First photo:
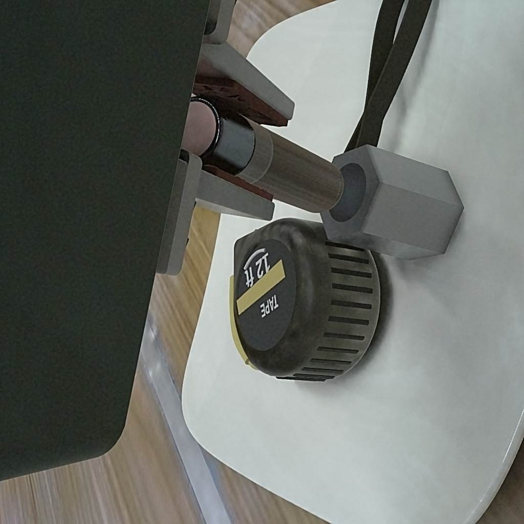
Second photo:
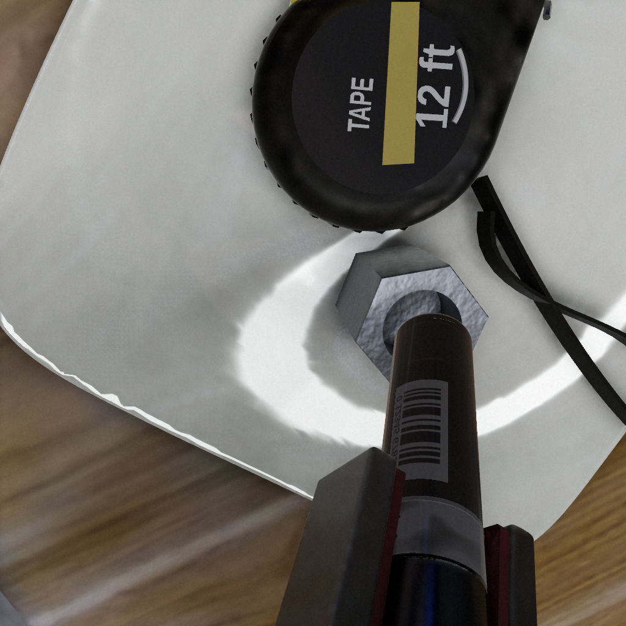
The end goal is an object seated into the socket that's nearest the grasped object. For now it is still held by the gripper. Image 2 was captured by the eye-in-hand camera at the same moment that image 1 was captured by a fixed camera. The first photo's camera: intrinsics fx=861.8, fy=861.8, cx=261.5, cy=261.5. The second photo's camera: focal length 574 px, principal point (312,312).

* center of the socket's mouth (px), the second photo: (422,329)
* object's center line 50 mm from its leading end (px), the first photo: (244,153)
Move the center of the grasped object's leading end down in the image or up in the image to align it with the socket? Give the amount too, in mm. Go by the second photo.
down, 0.5 mm
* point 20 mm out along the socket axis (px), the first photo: (299,178)
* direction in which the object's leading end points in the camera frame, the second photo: [0.18, -0.61, 0.77]
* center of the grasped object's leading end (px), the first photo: (320,187)
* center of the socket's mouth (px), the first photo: (346,192)
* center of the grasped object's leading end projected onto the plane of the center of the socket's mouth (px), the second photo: (420,327)
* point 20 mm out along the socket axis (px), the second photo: (447,354)
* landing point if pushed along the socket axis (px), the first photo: (345,194)
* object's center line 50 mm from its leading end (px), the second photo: (427,529)
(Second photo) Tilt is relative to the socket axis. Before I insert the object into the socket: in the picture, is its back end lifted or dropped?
Dropped
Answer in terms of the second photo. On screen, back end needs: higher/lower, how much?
Higher, 22.9°
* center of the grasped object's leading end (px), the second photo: (432,340)
